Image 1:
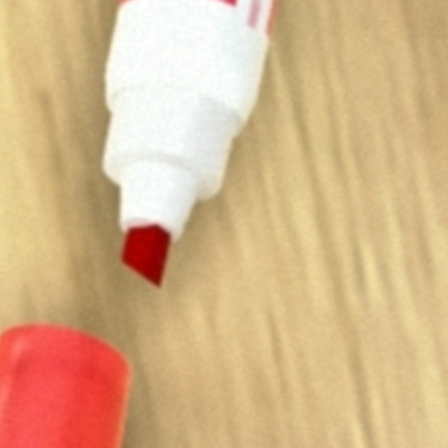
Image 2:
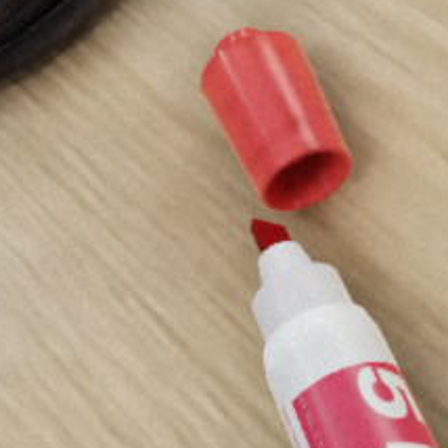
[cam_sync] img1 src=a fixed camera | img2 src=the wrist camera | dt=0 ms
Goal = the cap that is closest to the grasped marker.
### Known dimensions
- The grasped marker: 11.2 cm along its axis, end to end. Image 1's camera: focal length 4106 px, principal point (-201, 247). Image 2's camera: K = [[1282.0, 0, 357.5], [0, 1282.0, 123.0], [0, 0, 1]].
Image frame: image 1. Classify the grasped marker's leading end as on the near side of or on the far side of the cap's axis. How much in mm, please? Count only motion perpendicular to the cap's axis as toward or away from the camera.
8.3 mm to the near side

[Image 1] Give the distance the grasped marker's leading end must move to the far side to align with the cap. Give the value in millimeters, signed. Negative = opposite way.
+8.3

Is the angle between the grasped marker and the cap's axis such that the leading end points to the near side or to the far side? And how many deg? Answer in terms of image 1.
3° to the far side

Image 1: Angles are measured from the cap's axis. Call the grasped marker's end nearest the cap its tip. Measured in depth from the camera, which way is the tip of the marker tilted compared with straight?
Away from the camera
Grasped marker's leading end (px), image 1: (144, 285)
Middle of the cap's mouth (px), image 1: (62, 357)
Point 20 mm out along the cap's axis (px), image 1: (100, 194)
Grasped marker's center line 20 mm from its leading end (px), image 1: (179, 116)
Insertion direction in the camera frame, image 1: [-0.23, 0.88, -0.42]
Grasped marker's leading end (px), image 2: (259, 222)
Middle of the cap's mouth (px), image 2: (307, 180)
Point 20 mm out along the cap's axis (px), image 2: (359, 287)
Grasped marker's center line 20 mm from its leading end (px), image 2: (308, 334)
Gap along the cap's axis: 6.4 mm
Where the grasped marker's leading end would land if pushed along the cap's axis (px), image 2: (243, 187)
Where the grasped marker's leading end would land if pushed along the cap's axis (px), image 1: (132, 339)

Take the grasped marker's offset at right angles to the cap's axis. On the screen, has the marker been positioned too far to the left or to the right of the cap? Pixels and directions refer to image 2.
It has been positioned too far to the left.

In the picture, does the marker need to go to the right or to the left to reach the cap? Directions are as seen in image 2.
It needs to go to the right.
